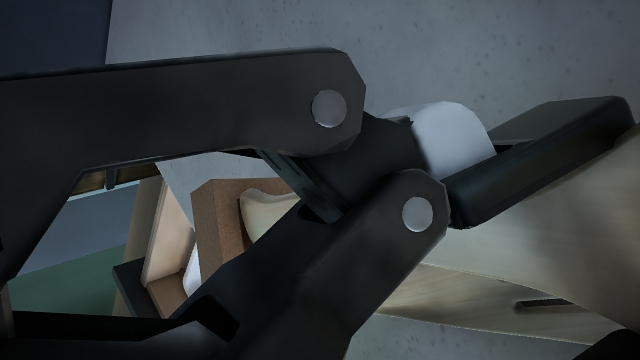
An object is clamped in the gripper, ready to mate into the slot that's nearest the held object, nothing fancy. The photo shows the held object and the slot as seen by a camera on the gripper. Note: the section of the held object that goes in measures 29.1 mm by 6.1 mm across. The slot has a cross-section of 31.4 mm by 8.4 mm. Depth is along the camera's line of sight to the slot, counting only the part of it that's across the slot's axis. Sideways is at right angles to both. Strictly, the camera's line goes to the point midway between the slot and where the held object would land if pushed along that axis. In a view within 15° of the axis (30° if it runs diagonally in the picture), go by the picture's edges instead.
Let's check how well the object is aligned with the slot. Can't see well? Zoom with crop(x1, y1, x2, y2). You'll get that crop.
crop(170, 150, 310, 290)
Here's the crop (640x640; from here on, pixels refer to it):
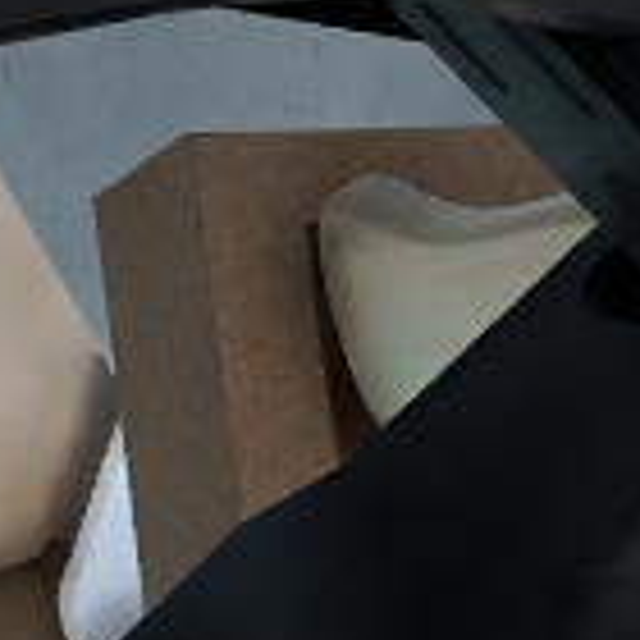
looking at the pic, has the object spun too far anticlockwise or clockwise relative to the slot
anticlockwise
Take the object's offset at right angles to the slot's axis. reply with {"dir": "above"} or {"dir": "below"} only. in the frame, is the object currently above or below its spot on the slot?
{"dir": "above"}
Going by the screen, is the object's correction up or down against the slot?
The correction is down on the screen.
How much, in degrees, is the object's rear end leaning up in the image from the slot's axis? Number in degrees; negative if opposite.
-10
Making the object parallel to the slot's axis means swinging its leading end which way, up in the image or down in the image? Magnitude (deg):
Down, 10°
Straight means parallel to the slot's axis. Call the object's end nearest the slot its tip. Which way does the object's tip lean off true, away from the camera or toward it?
Away
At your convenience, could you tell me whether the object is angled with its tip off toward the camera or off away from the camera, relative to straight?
Away
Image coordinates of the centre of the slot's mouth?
(356, 341)
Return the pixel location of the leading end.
(356, 313)
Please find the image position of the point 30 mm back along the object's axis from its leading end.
(455, 322)
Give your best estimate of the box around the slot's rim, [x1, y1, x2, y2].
[307, 197, 407, 490]
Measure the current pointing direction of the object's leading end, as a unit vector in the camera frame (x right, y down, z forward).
[-0.42, 0.02, 0.91]
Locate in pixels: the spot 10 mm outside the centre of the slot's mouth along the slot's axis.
(397, 321)
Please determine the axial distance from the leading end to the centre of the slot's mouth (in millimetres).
1.0 mm
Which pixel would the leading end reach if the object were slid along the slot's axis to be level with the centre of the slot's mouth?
(352, 315)
